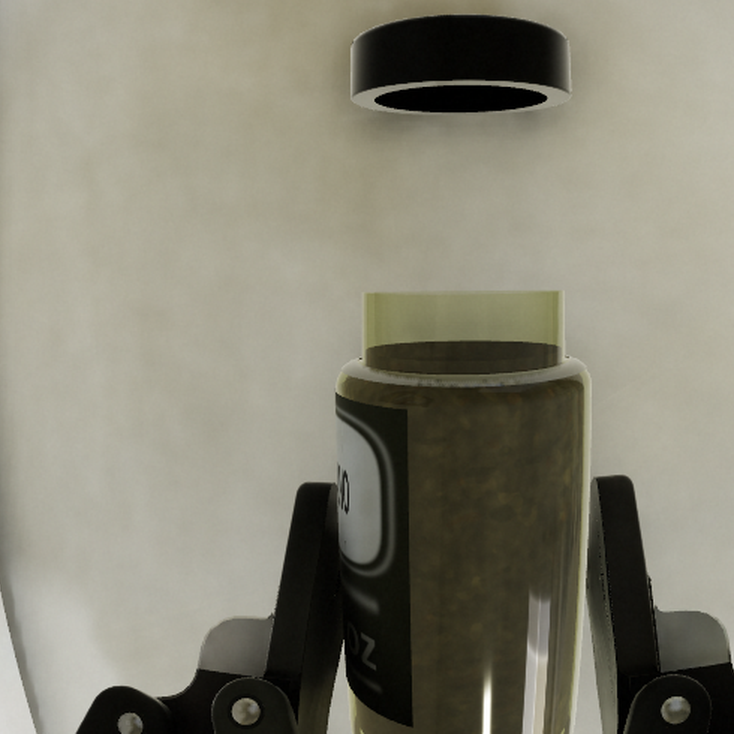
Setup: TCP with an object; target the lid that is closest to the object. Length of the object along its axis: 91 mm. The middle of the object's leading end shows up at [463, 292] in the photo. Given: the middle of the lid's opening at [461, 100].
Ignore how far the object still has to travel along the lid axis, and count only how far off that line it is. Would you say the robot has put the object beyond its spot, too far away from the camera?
No
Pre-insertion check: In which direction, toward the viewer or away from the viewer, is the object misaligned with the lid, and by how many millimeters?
Toward the viewer, 19 mm
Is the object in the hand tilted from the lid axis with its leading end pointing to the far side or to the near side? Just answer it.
Far side
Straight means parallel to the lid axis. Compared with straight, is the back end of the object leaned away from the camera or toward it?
Toward the camera
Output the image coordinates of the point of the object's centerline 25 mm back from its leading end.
[463, 434]
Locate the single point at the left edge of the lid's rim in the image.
[374, 102]
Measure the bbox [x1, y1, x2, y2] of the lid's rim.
[375, 85, 547, 112]
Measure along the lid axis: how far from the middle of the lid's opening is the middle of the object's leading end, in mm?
36 mm
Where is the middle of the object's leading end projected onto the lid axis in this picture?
[462, 279]
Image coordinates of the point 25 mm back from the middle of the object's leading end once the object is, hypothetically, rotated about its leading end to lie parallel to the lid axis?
[463, 429]
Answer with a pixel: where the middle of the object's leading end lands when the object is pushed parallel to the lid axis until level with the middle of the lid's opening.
[461, 83]
